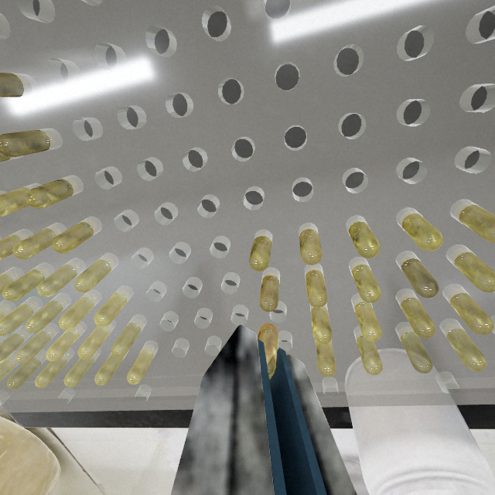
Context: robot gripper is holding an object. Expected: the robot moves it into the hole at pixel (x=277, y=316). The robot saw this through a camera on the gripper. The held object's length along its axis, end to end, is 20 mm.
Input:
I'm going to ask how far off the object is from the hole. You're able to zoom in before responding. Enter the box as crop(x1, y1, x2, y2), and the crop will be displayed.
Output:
crop(200, 240, 370, 410)
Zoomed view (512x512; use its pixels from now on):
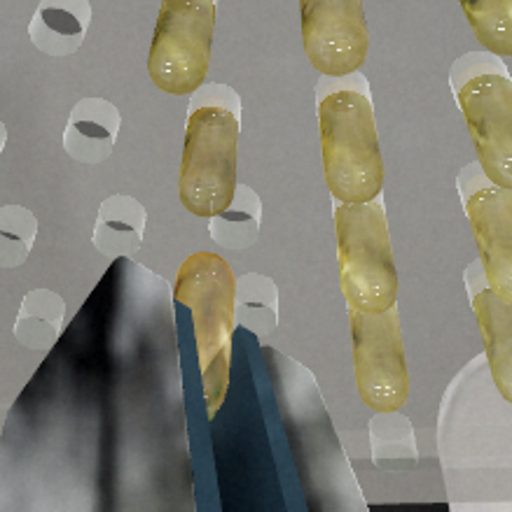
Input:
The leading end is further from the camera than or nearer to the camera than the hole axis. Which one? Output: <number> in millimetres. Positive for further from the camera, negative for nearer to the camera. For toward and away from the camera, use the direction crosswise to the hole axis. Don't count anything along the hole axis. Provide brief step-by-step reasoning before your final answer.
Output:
Leading end at (207, 262), hole at (234, 230)
Gap along the axis ≈ 17.2 mm
Pushed straight in, it lands at (216, 163)
Its miss has a component of 64.7 px nearer to the camera
Scale that way ≈ 6.46 px/mm
Offset = 64.7 / 6.46 = 10.0 mm
Answer: -10.0
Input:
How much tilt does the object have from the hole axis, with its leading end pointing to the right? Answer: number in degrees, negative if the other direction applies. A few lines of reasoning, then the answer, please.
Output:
Leading end at (207, 262)
10 mm back along its center line: (200, 333)
If it were straight, that would be at (200, 336)
The difference has a component of 0.4 px to the left
At about 10.82 px/mm, that's 0.4 / 10.82 = 0.0 mm
Its rear end leans asin(0.0 / 10) = 0° that way
Answer: 0
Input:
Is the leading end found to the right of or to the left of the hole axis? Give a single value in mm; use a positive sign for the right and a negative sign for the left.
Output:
-2.8
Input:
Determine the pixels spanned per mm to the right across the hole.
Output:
8.0
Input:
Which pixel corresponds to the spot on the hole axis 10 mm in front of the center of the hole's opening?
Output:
(231, 287)
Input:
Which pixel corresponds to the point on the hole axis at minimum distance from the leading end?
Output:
(228, 335)
